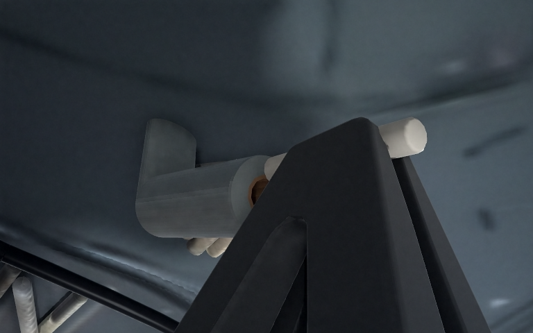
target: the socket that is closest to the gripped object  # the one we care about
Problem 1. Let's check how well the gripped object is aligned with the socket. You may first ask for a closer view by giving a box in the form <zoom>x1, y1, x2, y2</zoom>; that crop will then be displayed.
<zoom>190, 60, 430, 300</zoom>
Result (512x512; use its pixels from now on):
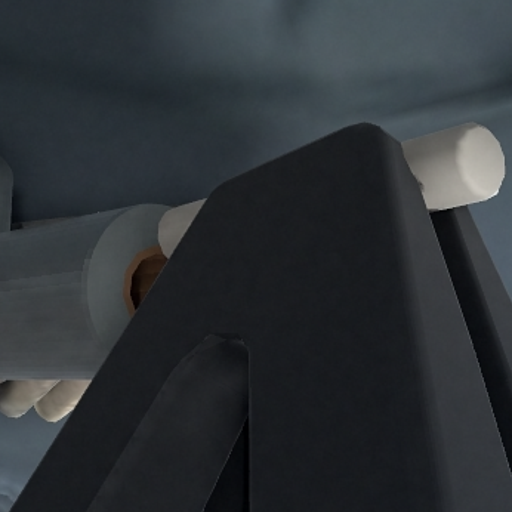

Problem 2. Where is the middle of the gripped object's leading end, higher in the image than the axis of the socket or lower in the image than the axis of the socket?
higher

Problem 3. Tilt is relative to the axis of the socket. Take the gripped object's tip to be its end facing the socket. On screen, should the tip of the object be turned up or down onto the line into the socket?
up

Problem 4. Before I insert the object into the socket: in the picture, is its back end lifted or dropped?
Lifted

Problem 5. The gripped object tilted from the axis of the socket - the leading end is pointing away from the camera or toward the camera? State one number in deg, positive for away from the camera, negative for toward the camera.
-3

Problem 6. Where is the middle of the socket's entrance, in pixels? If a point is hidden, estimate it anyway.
(160, 290)

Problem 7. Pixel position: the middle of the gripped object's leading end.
(177, 237)

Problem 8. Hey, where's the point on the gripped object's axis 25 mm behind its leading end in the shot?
(443, 169)

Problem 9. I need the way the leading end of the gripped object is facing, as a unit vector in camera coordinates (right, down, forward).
[-0.62, 0.17, 0.77]

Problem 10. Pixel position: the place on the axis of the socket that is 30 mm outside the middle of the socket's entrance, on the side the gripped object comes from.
(471, 259)

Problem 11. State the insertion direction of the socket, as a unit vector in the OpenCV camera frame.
[-0.59, 0.10, 0.80]

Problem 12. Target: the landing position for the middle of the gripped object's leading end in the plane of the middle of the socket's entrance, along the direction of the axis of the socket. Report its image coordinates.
(155, 241)

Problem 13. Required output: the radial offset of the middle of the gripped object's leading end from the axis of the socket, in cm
0.4 cm
